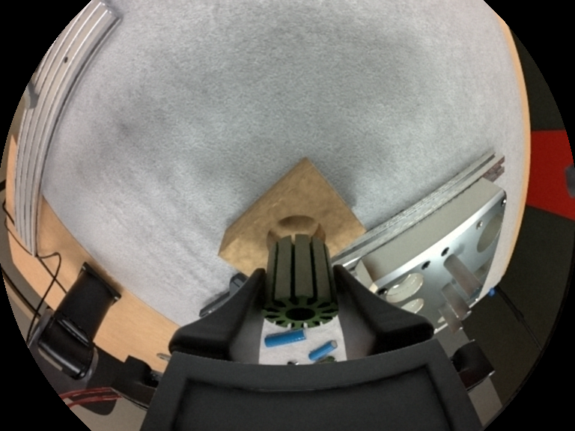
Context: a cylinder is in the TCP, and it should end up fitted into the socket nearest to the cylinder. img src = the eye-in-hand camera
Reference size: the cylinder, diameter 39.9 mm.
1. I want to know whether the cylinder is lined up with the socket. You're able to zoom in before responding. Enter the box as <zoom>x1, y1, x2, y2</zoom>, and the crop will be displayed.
<zoom>210, 180, 370, 340</zoom>
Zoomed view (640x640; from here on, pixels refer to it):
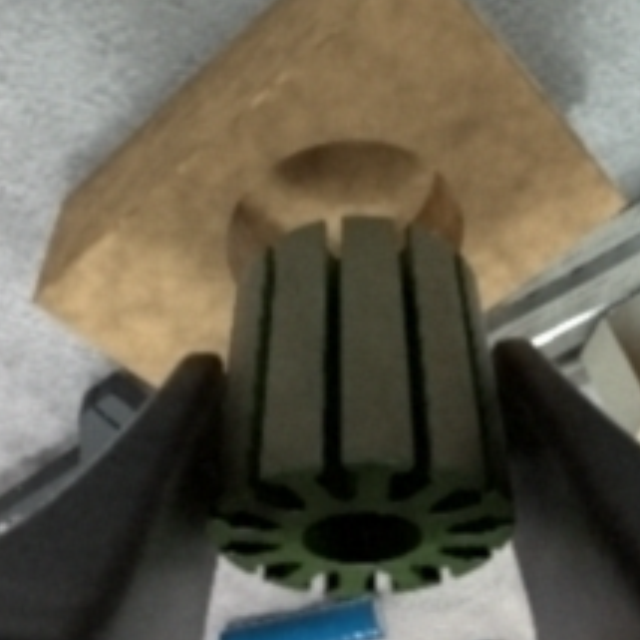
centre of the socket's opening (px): (346,245)
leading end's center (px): (357,306)
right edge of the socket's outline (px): (464,221)
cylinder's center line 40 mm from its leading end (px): (362,524)
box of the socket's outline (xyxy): [225, 139, 463, 334]
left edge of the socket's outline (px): (228,269)
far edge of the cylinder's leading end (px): (373,380)
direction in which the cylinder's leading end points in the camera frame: [0.02, -0.57, 0.82]
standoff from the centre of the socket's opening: 19.1 mm
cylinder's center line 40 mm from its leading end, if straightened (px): (397,506)
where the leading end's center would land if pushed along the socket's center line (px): (343,238)
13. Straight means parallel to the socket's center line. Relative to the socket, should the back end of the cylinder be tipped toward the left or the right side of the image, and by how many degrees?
Toward the right side, 7 degrees
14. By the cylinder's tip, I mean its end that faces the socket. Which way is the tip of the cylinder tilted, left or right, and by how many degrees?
Right, 7 degrees
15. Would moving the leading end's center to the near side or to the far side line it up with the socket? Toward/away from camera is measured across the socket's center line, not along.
far side
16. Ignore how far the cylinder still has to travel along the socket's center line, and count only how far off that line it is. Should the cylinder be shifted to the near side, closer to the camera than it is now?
No
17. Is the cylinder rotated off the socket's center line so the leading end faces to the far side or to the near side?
near side
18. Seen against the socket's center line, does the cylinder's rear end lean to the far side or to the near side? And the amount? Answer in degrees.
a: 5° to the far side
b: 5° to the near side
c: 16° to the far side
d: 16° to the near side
a
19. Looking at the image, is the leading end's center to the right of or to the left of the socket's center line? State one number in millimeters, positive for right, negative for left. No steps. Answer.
-0.2
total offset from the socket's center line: 1.9 mm
